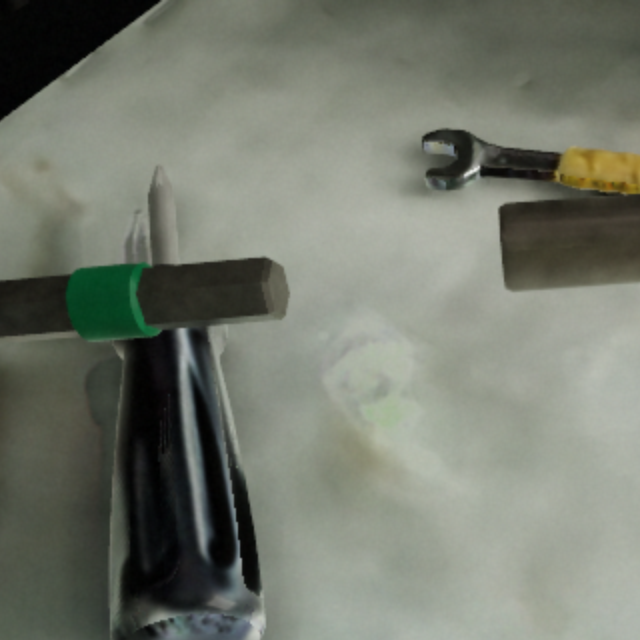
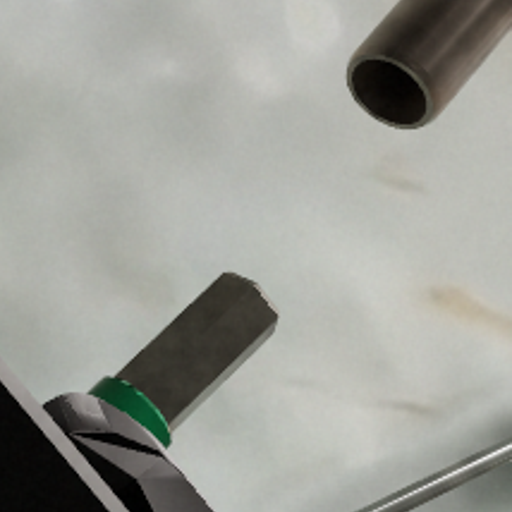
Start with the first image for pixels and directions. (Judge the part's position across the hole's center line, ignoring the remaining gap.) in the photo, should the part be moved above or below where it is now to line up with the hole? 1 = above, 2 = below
1

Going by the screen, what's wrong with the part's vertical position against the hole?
It's low

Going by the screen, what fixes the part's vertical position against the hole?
Bring it higher

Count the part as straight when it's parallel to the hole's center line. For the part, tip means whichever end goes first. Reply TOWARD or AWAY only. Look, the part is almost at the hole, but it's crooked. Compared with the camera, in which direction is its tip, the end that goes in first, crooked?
TOWARD

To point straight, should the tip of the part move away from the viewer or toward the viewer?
away

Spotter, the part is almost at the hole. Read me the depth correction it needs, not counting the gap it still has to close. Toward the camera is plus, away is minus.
-2 mm
